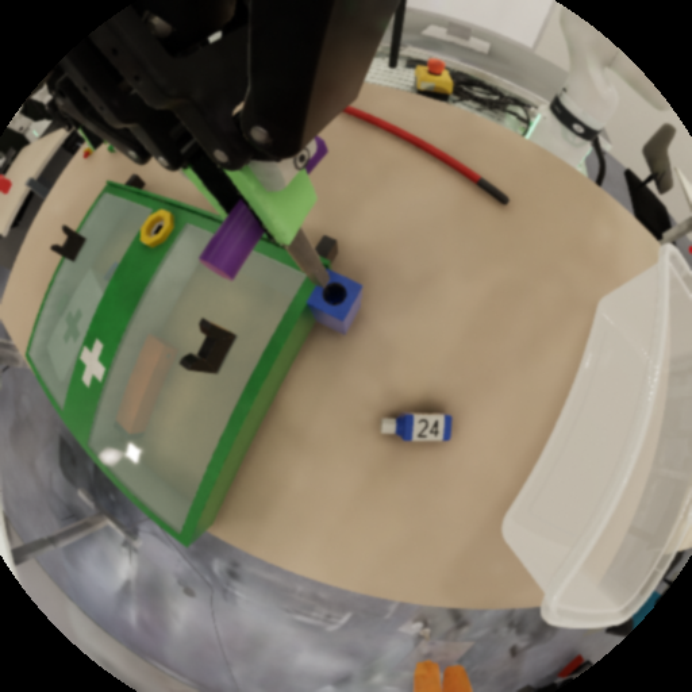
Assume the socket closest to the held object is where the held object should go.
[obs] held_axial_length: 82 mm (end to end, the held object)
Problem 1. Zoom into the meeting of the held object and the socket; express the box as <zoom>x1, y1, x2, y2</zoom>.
<zoom>250, 200, 390, 340</zoom>
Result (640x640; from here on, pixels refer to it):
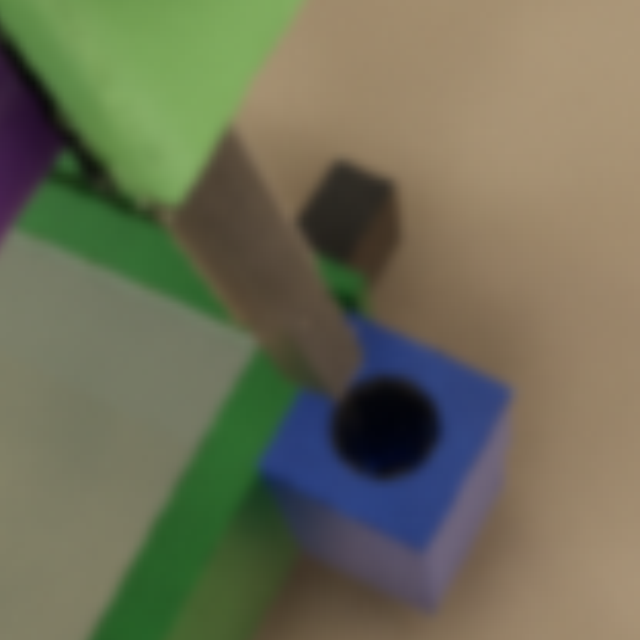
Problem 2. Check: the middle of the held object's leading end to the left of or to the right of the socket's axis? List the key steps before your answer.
Leading end at (331, 376), socket at (384, 426)
Gap along the axis ≈ 18.3 mm
Pushed straight in, it lands at (344, 422)
Its miss has a component of 37.9 px to the left
Scale that way ≈ 6.92 px/mm
Offset = 37.9 / 6.92 = 5.5 mm
Answer: Left
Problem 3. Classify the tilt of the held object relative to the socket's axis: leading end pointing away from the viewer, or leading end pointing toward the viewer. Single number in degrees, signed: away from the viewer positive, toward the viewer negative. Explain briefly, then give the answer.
Leading end at (331, 376)
30 mm back along its center line: (252, 254)
If it were straight, that would be at (304, 276)
The difference has a component of 37.2 px away from the viewer
At about 7.92 px/mm, that's 37.2 / 7.92 = 4.7 mm
Its rear end leans asin(4.7 / 30) = 9° that way, so its leading end points toward the viewer
Answer: -9
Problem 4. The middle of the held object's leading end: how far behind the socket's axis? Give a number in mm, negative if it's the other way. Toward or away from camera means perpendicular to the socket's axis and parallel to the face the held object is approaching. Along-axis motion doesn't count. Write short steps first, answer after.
Leading end at (331, 376), socket at (384, 426)
Gap along the axis ≈ 18.3 mm
Pushed straight in, it lands at (344, 422)
Its miss has a component of 13.6 px away from the viewer
Scale that way ≈ 6.47 px/mm
Offset = 13.6 / 6.47 = 2.1 mm
Answer: 2.1
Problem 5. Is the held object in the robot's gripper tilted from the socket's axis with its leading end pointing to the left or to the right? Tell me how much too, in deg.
10° right
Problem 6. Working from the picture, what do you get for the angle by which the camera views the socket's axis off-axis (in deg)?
20
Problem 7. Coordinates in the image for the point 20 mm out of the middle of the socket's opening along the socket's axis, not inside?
(375, 376)
